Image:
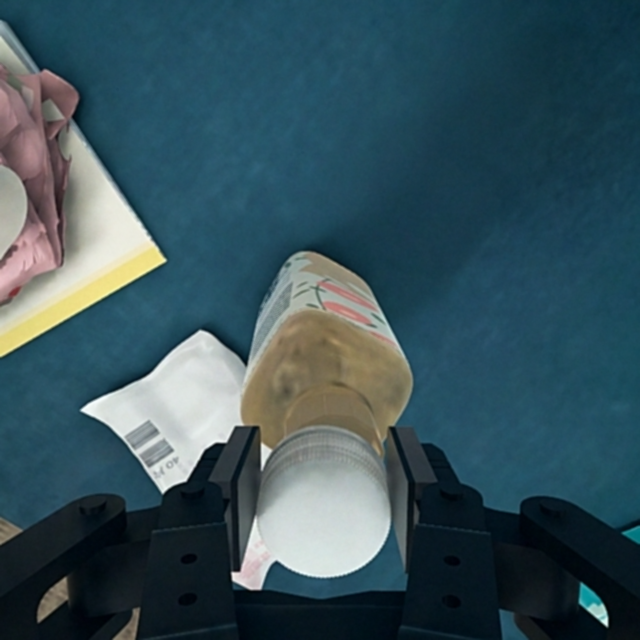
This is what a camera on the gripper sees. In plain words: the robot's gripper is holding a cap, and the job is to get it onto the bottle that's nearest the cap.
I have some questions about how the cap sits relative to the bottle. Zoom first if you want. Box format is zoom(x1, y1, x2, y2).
zoom(180, 390, 430, 640)
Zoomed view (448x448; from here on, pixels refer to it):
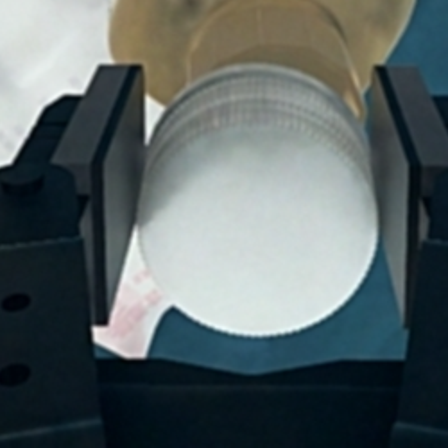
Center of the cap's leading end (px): [257, 168]
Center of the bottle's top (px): [275, 125]
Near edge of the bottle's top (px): [267, 43]
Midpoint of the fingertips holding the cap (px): [256, 137]
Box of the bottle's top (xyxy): [184, 43, 366, 202]
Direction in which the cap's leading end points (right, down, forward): [0.01, -0.20, 0.98]
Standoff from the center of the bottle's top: 9 mm
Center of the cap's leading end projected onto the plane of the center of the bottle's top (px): [255, 137]
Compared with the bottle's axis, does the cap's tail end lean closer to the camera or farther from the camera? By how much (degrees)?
6 degrees closer
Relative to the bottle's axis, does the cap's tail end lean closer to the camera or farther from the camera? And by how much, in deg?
6 degrees closer
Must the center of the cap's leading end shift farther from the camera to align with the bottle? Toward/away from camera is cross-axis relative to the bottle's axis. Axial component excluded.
No
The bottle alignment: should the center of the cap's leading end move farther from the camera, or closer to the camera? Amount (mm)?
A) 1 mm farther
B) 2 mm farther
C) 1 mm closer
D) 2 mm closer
D
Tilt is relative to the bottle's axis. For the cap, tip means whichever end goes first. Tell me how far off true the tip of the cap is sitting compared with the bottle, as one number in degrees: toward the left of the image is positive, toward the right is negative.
-3°
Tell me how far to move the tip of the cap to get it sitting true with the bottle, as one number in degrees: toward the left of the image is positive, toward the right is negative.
3°
